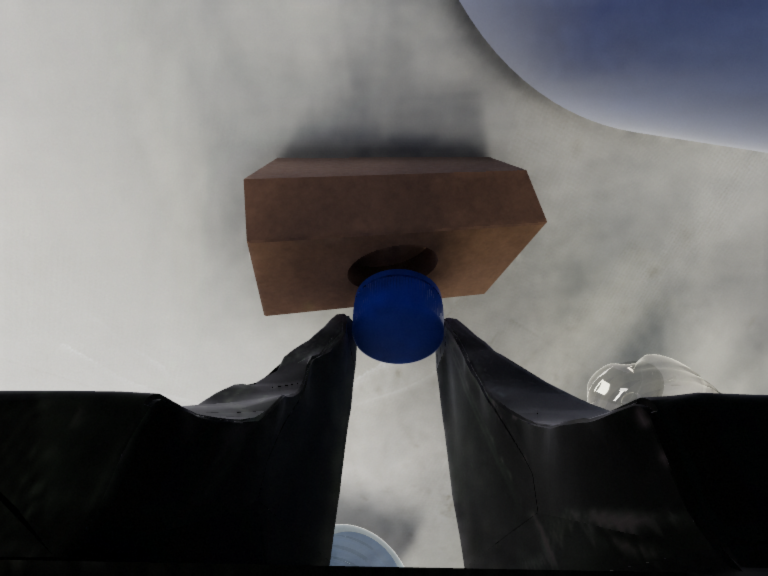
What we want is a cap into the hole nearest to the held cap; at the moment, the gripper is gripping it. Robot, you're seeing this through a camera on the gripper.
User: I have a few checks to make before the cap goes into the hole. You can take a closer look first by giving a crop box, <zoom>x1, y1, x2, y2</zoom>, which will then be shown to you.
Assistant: <zoom>290, 200, 480, 390</zoom>
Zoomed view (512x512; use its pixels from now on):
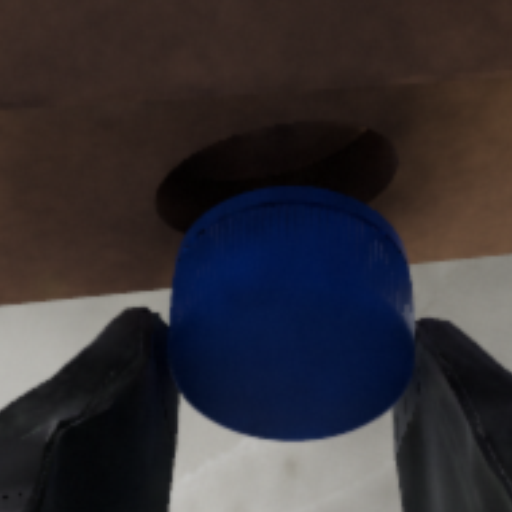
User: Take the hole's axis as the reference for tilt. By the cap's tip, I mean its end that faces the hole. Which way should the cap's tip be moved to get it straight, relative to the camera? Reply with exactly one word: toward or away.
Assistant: toward
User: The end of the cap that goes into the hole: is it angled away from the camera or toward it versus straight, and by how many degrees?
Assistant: Away from the camera, 24°
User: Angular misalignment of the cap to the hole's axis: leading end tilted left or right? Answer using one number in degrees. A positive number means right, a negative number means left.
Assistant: 8
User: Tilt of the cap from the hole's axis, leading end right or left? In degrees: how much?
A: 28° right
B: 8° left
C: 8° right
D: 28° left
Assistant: C
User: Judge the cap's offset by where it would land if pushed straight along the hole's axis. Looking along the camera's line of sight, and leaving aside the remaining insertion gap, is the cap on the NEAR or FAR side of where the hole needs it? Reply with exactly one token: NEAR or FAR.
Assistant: FAR
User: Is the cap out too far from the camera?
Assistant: Yes
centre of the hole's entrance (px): x=277, y=186
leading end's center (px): x=291, y=275
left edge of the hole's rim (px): x=156, y=212
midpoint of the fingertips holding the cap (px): x=291, y=288
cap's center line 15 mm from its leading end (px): x=291, y=366
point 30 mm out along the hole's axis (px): x=327, y=422
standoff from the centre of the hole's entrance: 8.9 mm
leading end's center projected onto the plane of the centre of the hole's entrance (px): x=278, y=211
